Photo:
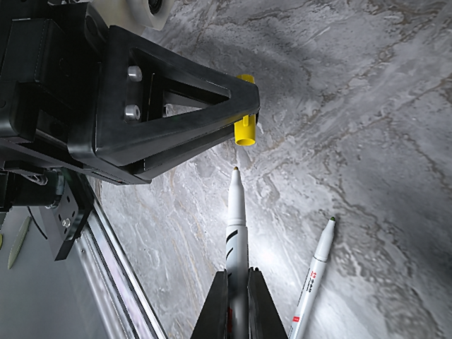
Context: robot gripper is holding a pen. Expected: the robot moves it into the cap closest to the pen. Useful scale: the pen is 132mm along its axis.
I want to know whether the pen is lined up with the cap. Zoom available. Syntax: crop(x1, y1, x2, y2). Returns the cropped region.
crop(180, 120, 290, 230)
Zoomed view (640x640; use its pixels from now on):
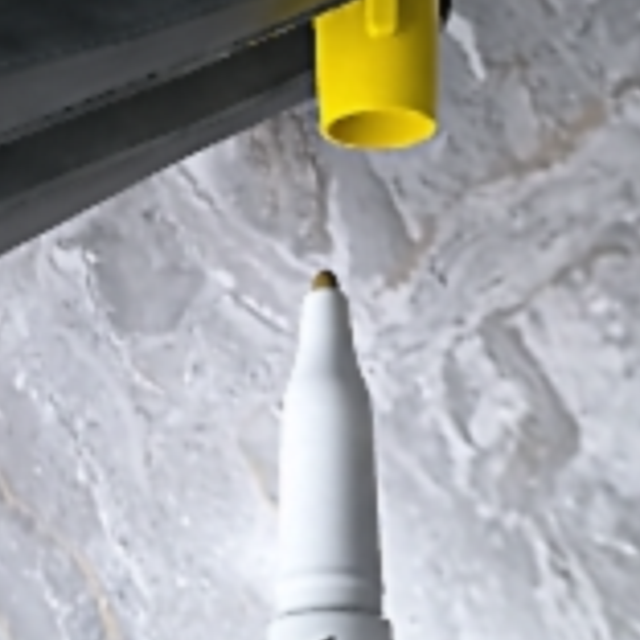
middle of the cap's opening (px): (379, 129)
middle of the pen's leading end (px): (325, 270)
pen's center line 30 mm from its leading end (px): (329, 595)
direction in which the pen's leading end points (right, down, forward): [0.01, -0.89, 0.46]
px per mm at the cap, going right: 10.6
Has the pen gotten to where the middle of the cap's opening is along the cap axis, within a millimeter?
no
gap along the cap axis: 13.7 mm
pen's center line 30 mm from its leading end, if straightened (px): (329, 606)
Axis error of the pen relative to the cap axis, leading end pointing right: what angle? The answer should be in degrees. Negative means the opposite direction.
0
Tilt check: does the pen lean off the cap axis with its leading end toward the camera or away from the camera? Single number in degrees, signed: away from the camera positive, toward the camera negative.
13
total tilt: 13 degrees
